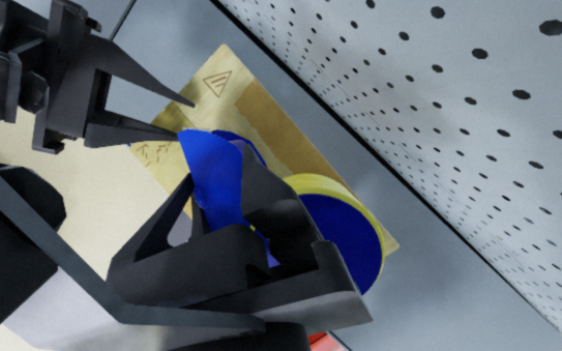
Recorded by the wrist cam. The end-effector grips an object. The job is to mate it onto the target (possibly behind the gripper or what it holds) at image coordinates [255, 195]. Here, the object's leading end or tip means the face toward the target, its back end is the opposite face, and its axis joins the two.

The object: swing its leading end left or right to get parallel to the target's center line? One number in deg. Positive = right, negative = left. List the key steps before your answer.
Leading end at (254, 202)
30 mm back along its center line: (249, 213)
If it were straight, that would be at (251, 214)
The difference has a component of 2.3 px left
At about 1.25 px/mm, that's 2.3 / 1.25 = 1.8 mm
Its back end leans asin(1.8 / 30) = 3° that way, so its leading end points right
Answer: -3
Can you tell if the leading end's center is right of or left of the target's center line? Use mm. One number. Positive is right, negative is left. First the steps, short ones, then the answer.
Leading end at (254, 202), target at (255, 195)
Gap along the axis ≈ 17.7 mm
Pushed straight on, it lands at (256, 196)
Its miss has a component of 0.9 px right
Scale that way ≈ 0.99 px/mm
Offset = 0.9 / 0.99 = 0.9 mm
Answer: 0.9
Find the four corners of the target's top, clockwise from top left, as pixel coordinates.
(224, 42), (400, 248), (280, 318), (127, 149)
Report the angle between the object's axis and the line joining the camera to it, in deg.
20
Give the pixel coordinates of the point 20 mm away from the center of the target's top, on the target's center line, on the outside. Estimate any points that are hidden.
(253, 202)
